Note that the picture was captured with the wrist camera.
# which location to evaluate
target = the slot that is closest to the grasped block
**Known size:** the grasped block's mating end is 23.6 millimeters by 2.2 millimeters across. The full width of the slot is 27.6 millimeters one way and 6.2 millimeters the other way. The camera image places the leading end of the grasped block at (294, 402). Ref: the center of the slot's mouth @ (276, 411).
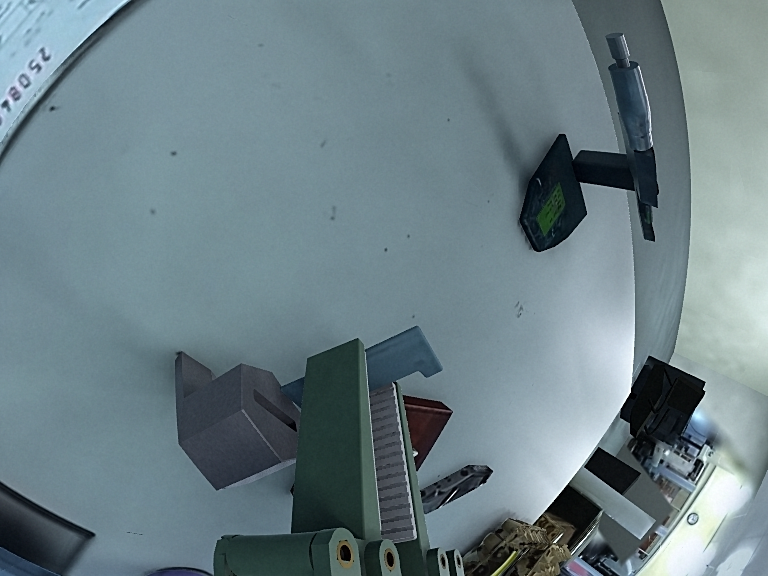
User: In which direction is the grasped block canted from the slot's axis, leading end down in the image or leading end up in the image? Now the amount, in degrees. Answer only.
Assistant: Up, 7.6°
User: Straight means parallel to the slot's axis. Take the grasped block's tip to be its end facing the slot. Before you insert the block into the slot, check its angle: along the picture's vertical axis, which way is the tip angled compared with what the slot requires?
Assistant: Up
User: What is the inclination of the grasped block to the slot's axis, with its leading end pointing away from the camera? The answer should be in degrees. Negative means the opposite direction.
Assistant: 7.4
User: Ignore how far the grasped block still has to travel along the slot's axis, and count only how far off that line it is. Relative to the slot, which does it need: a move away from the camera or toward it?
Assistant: toward
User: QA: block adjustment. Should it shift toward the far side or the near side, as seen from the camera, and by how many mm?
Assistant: Near side, 19 mm
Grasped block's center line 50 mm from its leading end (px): (397, 362)
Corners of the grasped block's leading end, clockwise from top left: (279, 386), (308, 413), (308, 416), (278, 390)
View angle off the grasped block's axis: 60.8°
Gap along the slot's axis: 1 mm
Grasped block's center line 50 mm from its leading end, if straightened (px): (391, 347)
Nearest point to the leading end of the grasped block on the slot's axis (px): (278, 410)
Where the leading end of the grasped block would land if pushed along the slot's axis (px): (292, 403)
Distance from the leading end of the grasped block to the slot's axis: 19 mm
